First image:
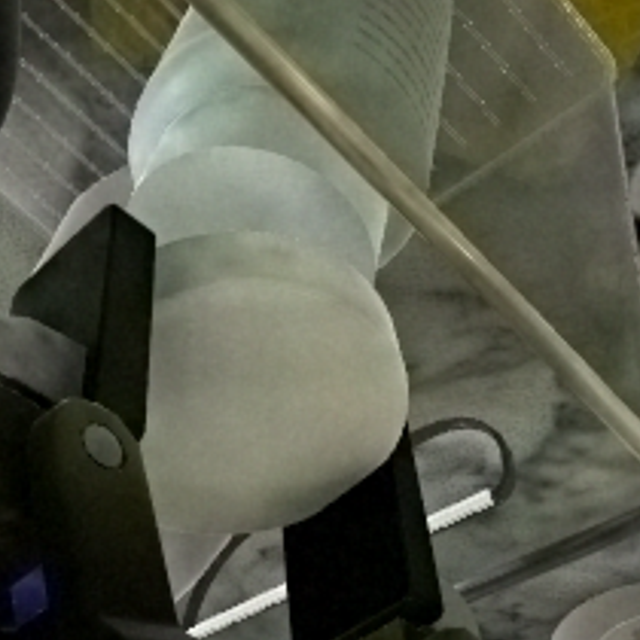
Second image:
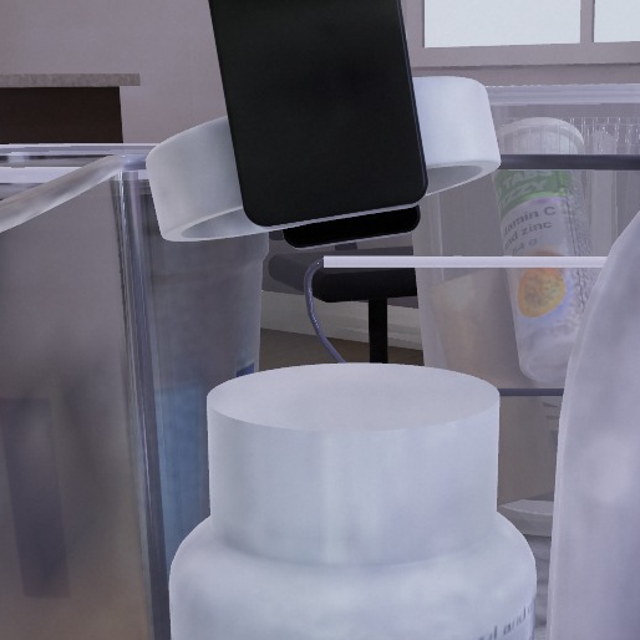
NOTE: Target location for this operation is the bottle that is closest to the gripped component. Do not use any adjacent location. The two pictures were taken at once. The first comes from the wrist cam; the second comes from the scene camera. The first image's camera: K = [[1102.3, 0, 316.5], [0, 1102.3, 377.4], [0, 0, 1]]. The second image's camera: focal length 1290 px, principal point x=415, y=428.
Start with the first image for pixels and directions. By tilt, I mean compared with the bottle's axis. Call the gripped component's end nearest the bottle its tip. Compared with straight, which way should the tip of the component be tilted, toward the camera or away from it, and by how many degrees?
Toward the camera, 5°

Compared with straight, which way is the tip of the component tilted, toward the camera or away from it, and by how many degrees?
Away from the camera, 5°

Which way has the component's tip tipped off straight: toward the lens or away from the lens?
Away from the lens, by 5°.

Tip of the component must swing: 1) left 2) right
2

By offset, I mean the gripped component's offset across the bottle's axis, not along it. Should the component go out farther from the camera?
Yes

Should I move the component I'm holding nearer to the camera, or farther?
I should move it farther.

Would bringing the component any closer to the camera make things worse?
Yes

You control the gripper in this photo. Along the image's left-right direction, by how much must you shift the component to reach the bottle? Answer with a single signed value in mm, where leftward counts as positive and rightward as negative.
+2.4 mm

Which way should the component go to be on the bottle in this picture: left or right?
left

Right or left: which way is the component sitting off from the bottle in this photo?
right
